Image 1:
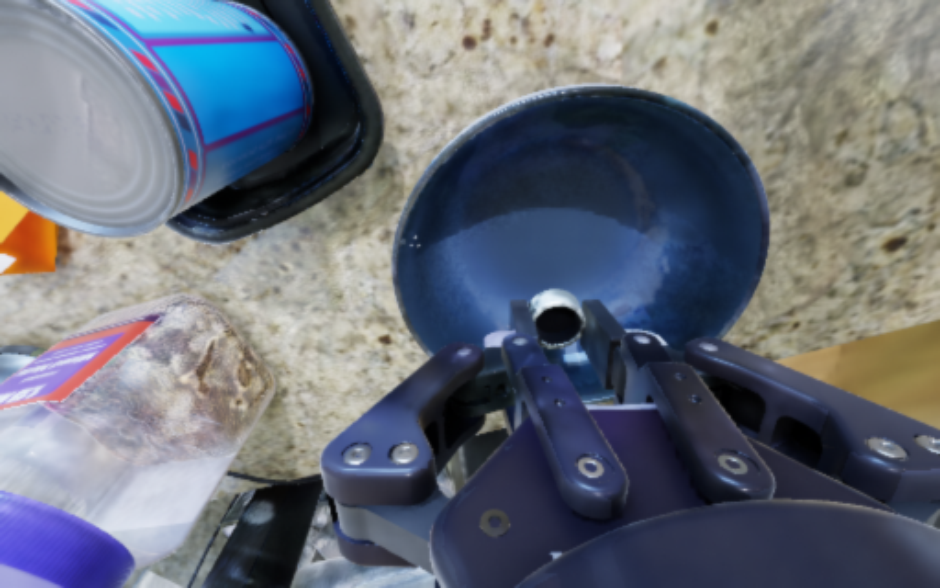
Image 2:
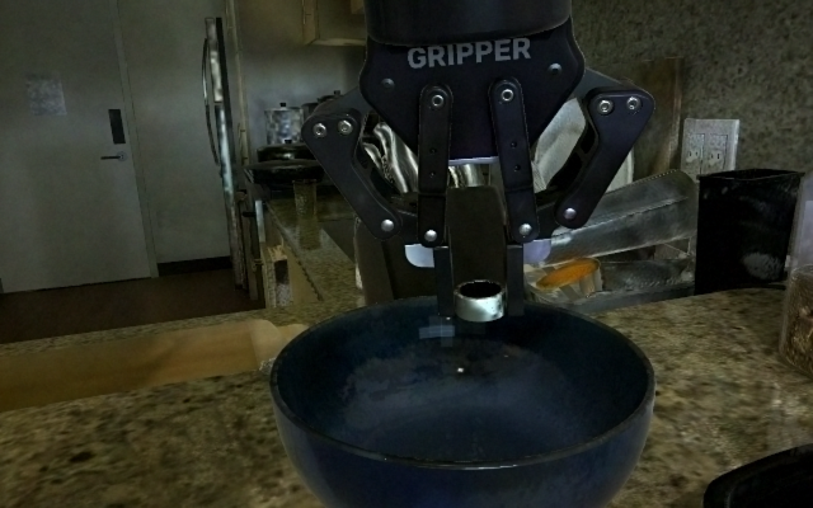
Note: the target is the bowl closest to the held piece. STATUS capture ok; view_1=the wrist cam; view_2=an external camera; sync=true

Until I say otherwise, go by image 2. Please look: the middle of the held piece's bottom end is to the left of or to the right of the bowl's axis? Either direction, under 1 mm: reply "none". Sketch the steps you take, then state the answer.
Leading end at (480, 310), bowl at (456, 353)
Gap along the axis ≈ 23.3 mm
Pushed straight in, it lands at (481, 356)
Its miss has a component of 24.2 px to the right
Scale that way ≈ 2.09 px/mm
Offset = 24.2 / 2.09 = 11.6 mm
Final answer: Right
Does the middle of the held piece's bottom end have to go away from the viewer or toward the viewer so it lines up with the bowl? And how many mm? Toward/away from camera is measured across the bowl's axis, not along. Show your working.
Image 2: leading end at (480, 310), bowl at (456, 353)
Image 1: leading end at (552, 312), bowl at (569, 289)
Let g be the gap along the axis, d the offset away from image 2's camera, and s the offset to the right in image 2
s ≈ 11.6 mm
In image 2 it looks 19.7 mm out along the axis: 0.91 g + 0.42 d - 0.01 s = 19.7
In image 1 it looks 7.7 mm out along the axis: 0.58 g + 0.77 d - 0.28 s = 7.7
Solving: g = 23.3 mm, d = -3.3 mm
Final answer: 3.3 mm away
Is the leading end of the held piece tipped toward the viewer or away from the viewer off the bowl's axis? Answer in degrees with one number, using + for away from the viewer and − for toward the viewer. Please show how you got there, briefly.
If it were straight, the held piece would be seen about 70° from end-on
It's seen about 64° from end-on
Its back end leans 70 - 64 = 6° toward the viewer, so its leading end points away from the viewer
Final answer: 6
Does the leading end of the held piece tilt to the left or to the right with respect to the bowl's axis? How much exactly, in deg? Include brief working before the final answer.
Leading end at (480, 310)
10 mm back along its center line: (480, 291)
If it were straight, that would be at (480, 290)
The difference has a component of 0.9 px to the left
At about 2.18 px/mm, that's 0.9 / 2.18 = 0.4 mm
Its back end leans asin(0.4 / 10) = 2° that way, so its leading end points to the right
Final answer: 2° right
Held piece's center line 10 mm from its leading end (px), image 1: (556, 325)
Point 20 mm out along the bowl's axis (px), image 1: (577, 314)
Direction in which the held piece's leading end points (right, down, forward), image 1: [0.01, -0.49, 0.87]
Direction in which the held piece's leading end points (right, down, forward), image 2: [0.09, 0.94, 0.34]
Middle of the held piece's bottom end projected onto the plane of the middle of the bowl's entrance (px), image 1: (546, 284)
